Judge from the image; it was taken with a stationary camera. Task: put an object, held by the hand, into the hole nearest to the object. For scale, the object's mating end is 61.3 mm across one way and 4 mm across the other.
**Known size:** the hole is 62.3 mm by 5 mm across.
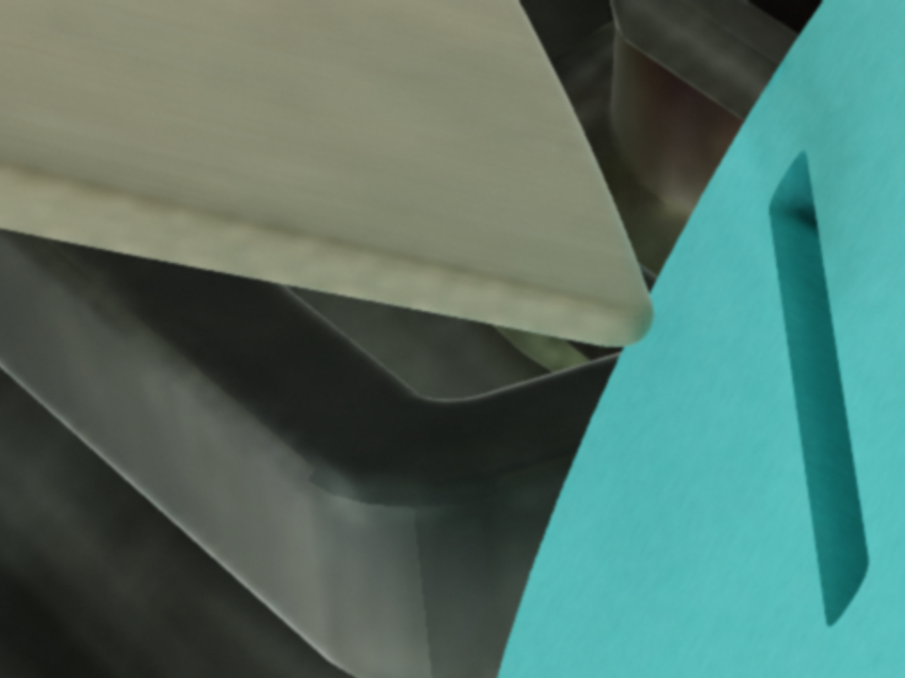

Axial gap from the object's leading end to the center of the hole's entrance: 12.9 mm
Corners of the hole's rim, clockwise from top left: (804,142), (871,572), (828,636), (767,201)
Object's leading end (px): (588,156)
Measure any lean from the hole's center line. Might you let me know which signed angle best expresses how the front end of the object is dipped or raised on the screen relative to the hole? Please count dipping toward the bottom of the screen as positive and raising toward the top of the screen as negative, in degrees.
-14°
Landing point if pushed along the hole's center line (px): (751,240)
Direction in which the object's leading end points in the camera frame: [0.92, 0.17, 0.35]
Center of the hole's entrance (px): (815,374)
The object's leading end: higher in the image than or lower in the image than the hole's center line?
Higher
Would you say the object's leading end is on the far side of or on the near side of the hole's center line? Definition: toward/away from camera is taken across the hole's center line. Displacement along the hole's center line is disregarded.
Far side
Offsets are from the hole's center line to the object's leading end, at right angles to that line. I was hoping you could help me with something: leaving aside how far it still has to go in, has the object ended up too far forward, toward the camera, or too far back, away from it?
back
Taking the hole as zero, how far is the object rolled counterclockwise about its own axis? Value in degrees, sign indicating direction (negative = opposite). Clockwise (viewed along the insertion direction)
4
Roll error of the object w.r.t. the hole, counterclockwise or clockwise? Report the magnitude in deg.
Counterclockwise, 4°
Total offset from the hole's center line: 29.6 mm
